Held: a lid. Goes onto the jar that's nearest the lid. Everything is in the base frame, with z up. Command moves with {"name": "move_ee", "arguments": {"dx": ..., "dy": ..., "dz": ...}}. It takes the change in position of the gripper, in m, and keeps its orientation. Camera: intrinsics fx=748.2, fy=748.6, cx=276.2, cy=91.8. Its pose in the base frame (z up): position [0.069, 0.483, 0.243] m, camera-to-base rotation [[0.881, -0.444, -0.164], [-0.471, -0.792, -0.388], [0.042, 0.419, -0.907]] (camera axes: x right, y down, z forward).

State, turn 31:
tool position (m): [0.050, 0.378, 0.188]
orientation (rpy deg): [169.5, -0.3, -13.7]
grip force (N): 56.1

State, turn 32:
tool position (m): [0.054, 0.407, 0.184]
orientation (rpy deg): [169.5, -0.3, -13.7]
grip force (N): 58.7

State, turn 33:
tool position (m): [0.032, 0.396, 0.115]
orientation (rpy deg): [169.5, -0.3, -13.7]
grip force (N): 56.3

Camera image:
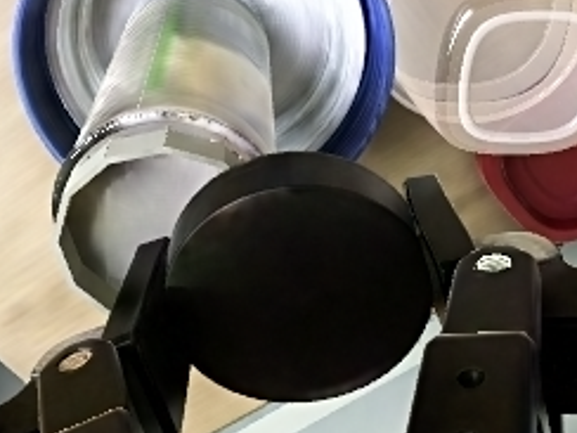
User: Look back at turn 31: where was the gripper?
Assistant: [0.050, 0.378, 0.188]
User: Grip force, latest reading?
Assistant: 56.3 N
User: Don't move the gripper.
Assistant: {"name": "move_ee", "arguments": {"dx": 0.000, "dy": 0.000, "dz": 0.000}}
